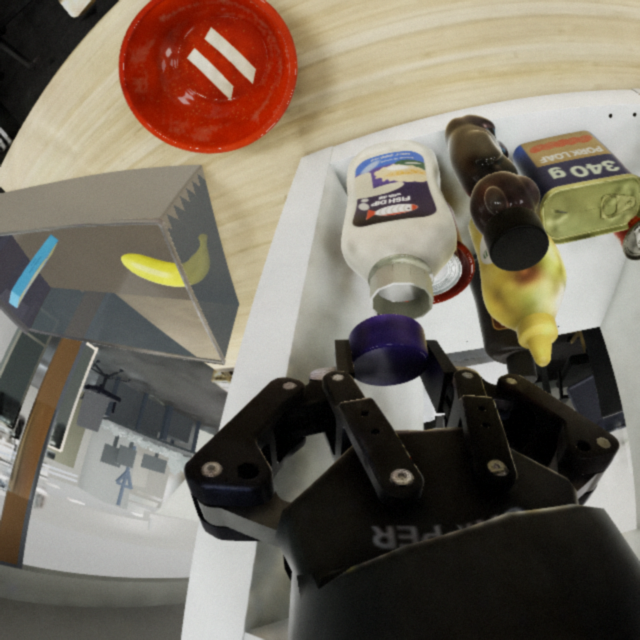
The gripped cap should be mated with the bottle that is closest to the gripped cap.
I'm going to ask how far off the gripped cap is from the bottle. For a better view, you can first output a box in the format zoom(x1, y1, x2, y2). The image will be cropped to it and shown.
zoom(330, 250, 500, 420)
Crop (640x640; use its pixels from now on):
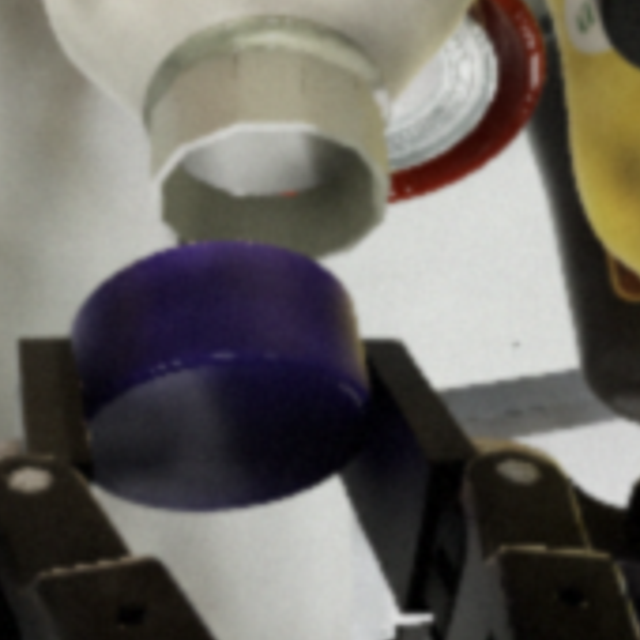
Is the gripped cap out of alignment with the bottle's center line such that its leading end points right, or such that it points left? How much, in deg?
Left, 6 deg
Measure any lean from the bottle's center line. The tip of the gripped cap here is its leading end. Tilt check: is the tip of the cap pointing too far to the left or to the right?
left
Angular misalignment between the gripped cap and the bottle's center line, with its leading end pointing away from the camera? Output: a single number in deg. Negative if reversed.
3
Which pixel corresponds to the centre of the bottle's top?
[269, 202]
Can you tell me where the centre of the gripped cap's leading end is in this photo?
[210, 333]
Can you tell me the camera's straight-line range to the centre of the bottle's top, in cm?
18.3 cm
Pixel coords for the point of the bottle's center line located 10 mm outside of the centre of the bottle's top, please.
[272, 258]
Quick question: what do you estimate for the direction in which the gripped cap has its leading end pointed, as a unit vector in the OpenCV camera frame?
[0.02, -0.79, 0.62]
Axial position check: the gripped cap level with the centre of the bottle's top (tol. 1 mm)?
No
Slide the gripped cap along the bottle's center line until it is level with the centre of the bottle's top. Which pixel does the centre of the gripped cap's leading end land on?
[210, 203]
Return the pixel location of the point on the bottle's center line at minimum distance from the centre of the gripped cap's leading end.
[274, 333]
